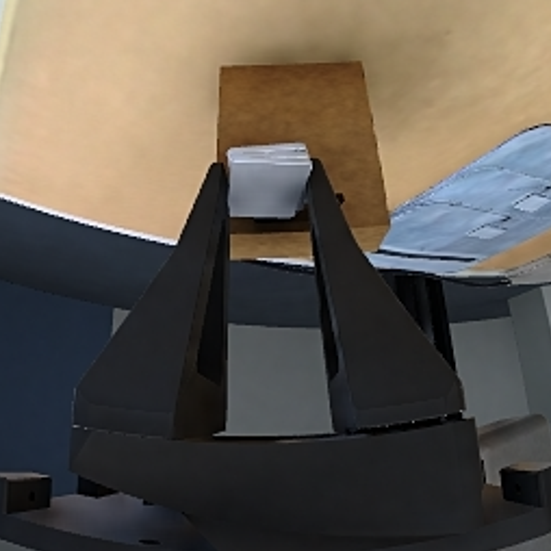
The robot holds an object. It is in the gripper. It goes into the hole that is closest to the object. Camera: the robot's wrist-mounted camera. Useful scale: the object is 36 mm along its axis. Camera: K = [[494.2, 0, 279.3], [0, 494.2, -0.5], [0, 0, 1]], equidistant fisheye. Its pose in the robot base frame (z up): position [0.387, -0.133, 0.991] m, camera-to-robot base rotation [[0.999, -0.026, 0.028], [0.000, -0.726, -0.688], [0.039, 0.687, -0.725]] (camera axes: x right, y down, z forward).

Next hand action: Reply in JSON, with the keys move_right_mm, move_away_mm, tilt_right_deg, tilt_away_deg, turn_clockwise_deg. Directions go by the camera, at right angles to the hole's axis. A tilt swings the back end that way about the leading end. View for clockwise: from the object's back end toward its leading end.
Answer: {"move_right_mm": 9.5, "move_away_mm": 0.8, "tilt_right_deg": 0, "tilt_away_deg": -3, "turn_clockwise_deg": 0}

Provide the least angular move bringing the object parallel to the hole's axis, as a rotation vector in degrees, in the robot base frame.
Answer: [3, 0, 1]

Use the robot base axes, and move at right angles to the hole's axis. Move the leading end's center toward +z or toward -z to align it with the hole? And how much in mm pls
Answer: 0.2 mm -z
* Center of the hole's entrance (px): [299, 208]
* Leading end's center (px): [269, 210]
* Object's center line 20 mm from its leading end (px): [269, 180]
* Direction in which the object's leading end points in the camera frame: [-0.01, 0.76, 0.65]
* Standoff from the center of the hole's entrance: 0.1 mm
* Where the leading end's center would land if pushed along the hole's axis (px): [269, 210]
